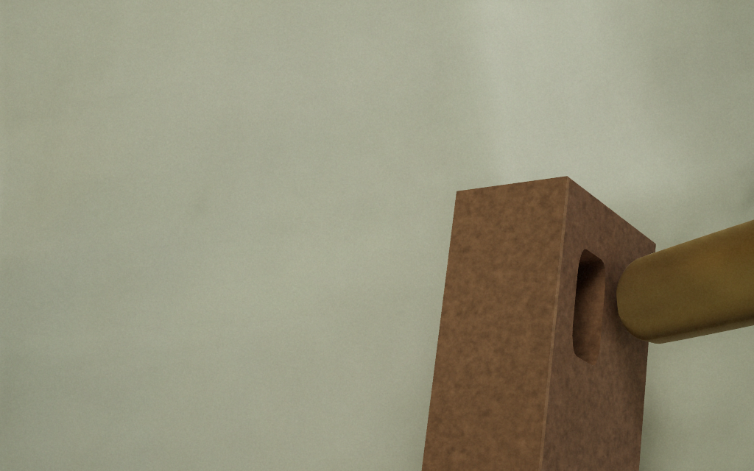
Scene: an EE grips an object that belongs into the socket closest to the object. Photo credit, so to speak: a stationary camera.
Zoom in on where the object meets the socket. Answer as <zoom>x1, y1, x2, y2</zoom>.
<zoom>504, 170, 754, 420</zoom>
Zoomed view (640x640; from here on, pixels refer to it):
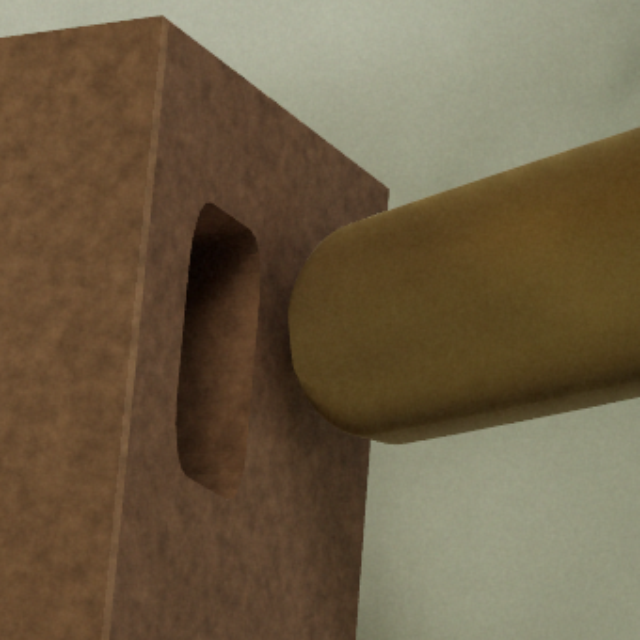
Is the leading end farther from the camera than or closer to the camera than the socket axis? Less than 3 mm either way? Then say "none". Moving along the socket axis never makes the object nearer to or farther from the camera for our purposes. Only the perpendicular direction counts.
farther
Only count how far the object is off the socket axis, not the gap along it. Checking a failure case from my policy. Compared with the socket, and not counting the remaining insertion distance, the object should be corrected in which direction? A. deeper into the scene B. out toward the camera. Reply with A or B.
B
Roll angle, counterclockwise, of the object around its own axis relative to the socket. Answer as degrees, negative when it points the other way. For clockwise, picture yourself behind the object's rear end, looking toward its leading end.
8
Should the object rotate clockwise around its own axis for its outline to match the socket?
yes
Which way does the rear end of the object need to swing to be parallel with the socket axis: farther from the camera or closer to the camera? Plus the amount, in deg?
farther, 6 degrees
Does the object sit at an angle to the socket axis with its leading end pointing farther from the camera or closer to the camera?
farther
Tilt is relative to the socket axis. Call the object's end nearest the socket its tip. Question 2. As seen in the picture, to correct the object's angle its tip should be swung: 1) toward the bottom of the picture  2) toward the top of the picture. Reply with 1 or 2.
2
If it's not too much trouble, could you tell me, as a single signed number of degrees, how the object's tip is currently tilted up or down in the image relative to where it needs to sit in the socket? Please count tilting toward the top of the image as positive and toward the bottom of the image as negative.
-9°
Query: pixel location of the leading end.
(317, 349)
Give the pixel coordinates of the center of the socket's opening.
(218, 350)
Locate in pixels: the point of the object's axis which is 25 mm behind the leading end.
(544, 288)
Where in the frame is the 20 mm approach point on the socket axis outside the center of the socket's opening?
(416, 335)
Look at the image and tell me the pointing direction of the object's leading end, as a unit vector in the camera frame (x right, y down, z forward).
[-0.71, 0.25, 0.66]
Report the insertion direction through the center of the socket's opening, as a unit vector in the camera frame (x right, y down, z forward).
[-0.80, 0.10, 0.59]
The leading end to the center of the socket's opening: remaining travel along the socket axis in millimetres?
3.6 mm
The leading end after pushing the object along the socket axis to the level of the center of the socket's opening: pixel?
(283, 351)
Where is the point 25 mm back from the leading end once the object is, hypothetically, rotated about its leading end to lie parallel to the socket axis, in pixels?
(564, 330)
